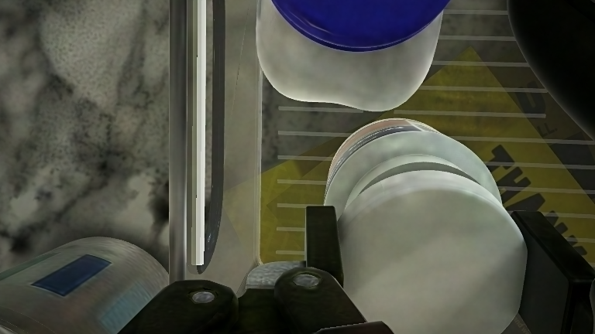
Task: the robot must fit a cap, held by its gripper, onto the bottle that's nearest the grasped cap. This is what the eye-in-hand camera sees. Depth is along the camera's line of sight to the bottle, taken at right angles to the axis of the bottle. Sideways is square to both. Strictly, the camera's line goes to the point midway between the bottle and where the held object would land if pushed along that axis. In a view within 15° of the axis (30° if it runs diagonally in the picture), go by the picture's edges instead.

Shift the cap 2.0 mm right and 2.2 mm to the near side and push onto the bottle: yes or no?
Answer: No. Tilt the cap's back end 11° to the near side, pivoting on its leading end. Then make that move, and push it straight on.
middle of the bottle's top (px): [422, 240]
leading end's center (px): [421, 258]
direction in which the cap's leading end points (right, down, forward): [0.01, -0.33, 0.95]
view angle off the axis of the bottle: 16°
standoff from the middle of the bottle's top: 6.7 mm
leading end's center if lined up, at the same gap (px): [425, 247]
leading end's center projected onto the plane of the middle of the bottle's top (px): [418, 251]
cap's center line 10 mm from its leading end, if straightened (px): [426, 271]
